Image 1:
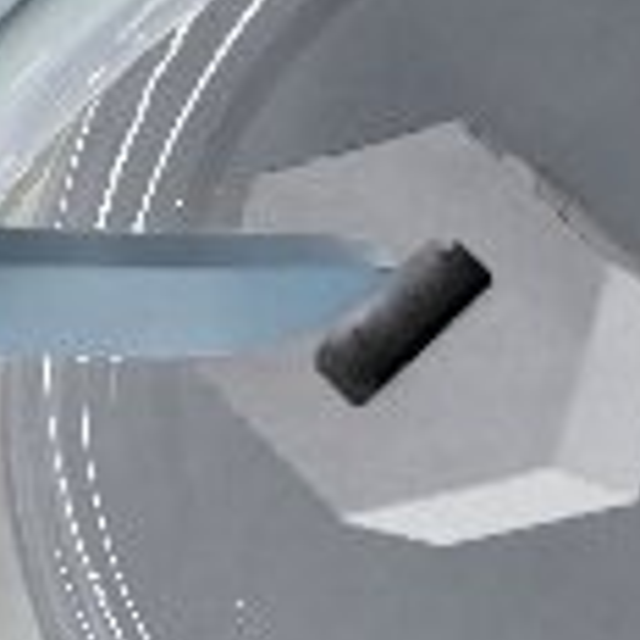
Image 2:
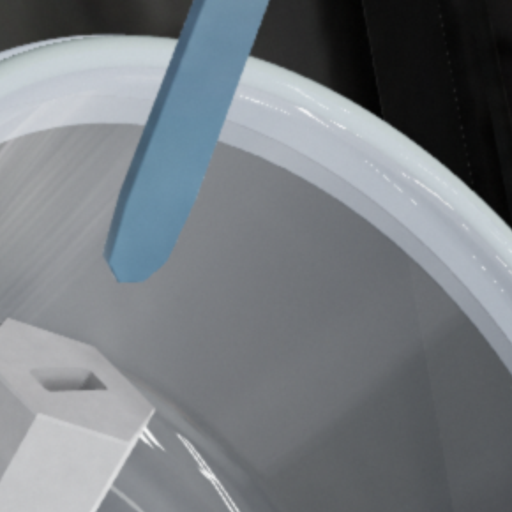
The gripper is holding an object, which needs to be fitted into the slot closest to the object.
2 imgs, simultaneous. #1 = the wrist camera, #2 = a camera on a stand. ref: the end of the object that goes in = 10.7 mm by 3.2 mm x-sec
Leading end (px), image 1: (346, 292)
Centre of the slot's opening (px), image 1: (399, 318)
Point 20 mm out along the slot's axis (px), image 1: (331, 286)
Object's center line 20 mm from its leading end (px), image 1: (212, 287)
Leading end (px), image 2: (126, 278)
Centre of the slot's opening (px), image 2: (67, 378)
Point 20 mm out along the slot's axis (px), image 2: (133, 260)
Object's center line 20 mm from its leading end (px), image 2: (171, 151)
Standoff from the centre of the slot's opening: 17.3 mm
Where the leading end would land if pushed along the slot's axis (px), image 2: (69, 380)
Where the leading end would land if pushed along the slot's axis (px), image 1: (405, 319)
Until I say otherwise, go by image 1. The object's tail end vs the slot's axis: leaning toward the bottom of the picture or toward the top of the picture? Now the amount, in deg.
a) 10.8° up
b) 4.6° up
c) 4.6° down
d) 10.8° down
c
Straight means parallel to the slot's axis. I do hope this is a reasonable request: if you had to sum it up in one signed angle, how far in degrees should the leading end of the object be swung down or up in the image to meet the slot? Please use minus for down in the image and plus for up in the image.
-4.6°
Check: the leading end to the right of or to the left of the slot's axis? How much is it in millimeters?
0.3 mm right
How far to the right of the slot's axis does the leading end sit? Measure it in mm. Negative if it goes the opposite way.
0.3
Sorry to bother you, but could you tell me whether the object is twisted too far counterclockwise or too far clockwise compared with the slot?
Clockwise
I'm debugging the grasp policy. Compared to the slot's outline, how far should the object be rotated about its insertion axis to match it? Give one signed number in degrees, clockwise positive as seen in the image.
-14.0°
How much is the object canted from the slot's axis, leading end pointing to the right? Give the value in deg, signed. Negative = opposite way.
10.2
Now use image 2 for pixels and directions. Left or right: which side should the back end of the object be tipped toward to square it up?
Right
